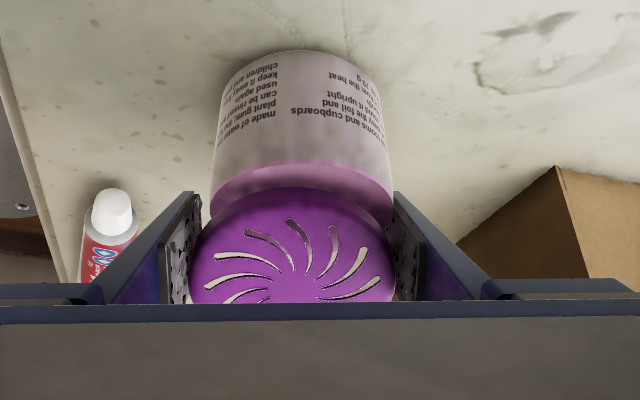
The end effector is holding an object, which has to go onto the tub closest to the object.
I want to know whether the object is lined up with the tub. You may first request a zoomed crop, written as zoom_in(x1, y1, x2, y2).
zoom_in(120, 10, 510, 400)
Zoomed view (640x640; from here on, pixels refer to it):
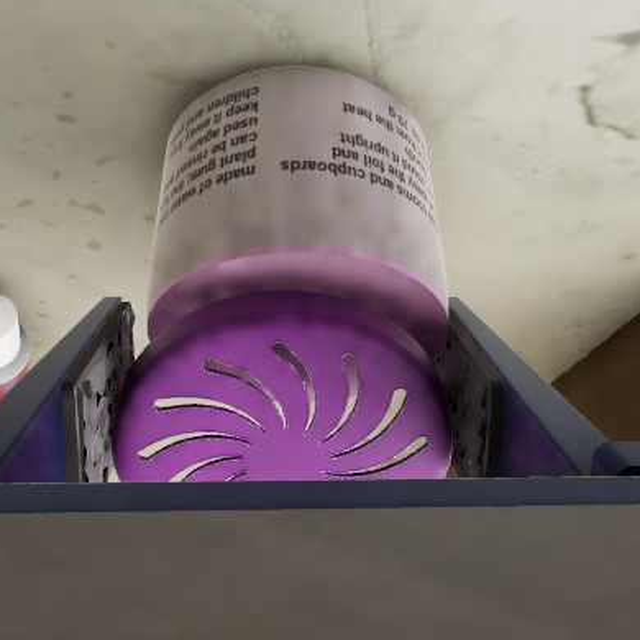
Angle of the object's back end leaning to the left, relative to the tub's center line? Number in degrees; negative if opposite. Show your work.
Leading end at [284, 431]
10 mm back along its center line: [284, 467]
If it were straight, that would be at [283, 481]
The difference has a component of 0.9 px to the right
At about 5.52 px/mm, that's 0.9 / 5.52 = 0.2 mm
Its back end leans asin(0.2 / 10) = 1° that way, so its leading end points to the left
So: -1
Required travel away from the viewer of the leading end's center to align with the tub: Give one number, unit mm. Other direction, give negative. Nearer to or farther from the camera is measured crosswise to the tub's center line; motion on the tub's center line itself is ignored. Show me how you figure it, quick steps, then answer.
Leading end at [284, 431], tub at [298, 338]
Gap along the axis ≈ 15.1 mm
Pushed straight on, it lands at [284, 360]
Its miss has a component of 21.9 px away from the viewer
Scale that way ≈ 2.48 px/mm
Offset = 21.9 / 2.48 = 8.8 mm
So: -8.8
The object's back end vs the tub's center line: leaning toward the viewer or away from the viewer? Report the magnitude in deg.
26 degrees toward
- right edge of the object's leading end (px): [447, 427]
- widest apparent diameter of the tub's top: 302 px
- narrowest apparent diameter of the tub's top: 150 px
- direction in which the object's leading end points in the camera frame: [-0.05, -0.54, 0.84]
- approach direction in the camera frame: [-0.02, -0.85, 0.52]
